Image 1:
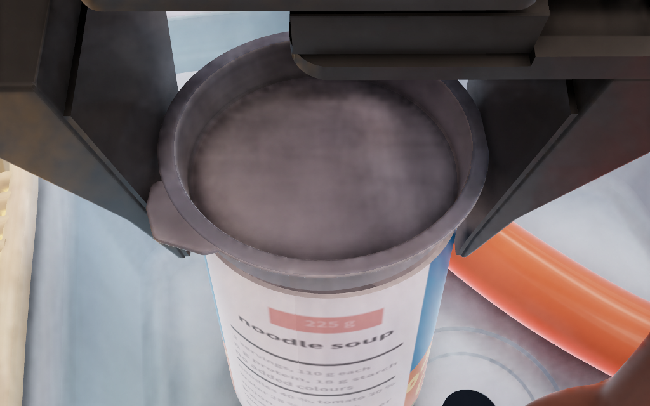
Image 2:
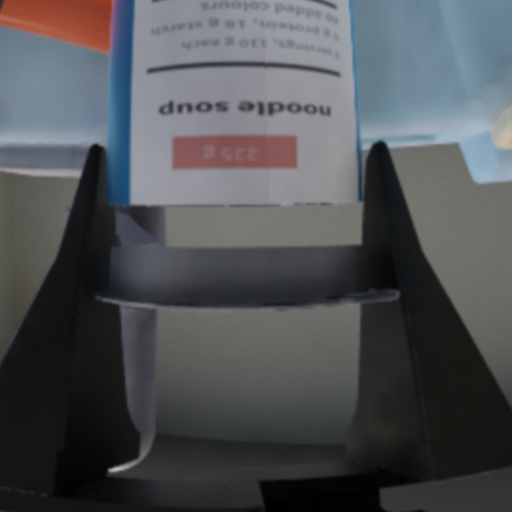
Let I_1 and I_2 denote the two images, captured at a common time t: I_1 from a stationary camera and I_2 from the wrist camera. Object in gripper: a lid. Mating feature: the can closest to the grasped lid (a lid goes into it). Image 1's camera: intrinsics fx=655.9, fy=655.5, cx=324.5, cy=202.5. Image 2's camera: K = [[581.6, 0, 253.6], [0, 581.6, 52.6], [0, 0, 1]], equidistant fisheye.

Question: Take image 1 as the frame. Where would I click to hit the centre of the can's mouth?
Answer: [327, 186]

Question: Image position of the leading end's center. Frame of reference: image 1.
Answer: [323, 170]

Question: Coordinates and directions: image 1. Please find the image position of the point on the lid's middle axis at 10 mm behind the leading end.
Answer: [323, 139]

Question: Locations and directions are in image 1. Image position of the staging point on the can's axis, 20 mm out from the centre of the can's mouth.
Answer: [327, 121]

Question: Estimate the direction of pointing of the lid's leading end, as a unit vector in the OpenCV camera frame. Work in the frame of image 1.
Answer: [0.00, 0.60, 0.80]

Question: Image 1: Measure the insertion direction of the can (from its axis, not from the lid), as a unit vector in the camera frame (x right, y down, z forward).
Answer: [0.00, 0.67, 0.75]

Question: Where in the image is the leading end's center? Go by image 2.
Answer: [238, 249]

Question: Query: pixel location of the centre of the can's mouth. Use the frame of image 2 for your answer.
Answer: [234, 205]

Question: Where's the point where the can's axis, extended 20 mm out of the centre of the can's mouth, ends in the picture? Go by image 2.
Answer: [235, 286]

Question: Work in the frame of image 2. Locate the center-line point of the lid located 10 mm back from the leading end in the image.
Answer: [239, 291]

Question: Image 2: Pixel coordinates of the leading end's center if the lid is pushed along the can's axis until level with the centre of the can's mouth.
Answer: [238, 205]

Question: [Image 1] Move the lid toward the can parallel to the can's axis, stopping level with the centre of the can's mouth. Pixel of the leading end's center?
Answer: [323, 202]

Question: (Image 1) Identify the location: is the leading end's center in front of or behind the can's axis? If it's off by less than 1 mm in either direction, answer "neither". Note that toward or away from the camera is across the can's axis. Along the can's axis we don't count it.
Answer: In front

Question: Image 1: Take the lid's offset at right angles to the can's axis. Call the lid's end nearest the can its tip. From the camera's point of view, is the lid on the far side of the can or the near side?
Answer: The near side

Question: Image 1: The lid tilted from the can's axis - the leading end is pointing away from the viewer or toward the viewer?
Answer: Away

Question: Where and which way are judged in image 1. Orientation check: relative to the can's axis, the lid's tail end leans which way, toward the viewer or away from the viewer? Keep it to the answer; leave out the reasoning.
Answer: Toward

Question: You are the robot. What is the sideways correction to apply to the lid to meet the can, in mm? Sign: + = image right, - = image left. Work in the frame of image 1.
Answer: +0.8 mm

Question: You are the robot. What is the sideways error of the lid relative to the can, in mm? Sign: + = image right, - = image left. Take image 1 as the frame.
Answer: -0.8 mm

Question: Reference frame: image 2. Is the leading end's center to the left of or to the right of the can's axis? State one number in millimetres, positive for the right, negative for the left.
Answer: +0.8

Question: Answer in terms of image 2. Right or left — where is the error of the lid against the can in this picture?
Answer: Right

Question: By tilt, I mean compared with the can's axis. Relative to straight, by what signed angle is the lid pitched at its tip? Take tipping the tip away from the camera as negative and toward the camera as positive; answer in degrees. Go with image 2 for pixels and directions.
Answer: -5.1°

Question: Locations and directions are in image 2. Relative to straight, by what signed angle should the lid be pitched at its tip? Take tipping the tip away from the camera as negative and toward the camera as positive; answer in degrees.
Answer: +5.1°
